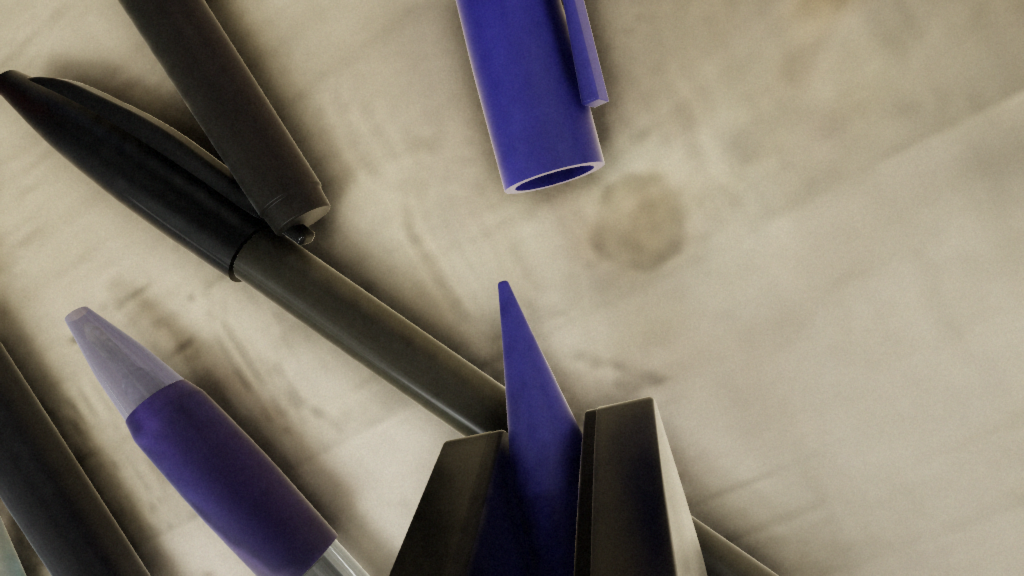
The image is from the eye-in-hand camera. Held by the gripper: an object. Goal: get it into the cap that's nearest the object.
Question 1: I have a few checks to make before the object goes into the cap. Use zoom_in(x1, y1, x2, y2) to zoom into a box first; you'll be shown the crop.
zoom_in(150, 56, 670, 576)
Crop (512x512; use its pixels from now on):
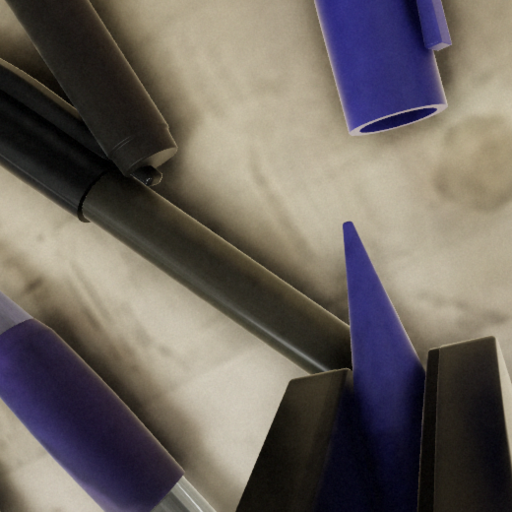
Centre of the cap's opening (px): (398, 120)
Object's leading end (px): (347, 221)
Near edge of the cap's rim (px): (399, 113)
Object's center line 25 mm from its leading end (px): (411, 463)
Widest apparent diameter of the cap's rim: 81 px
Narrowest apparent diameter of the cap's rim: 12 px
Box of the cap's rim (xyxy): [359, 107, 437, 132]
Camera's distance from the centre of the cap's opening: 6.6 cm
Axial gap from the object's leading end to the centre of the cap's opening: 9.8 mm
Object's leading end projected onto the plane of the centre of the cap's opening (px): (322, 129)
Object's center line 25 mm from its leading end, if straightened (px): (409, 454)

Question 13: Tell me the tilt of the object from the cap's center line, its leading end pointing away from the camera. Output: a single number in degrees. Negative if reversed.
6

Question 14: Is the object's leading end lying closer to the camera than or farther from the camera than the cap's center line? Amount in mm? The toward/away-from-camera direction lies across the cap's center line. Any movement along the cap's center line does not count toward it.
Closer, 8.1 mm

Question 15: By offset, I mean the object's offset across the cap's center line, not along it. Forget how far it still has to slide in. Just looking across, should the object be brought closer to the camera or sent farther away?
farther away

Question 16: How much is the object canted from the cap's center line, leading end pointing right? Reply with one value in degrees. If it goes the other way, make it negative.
0
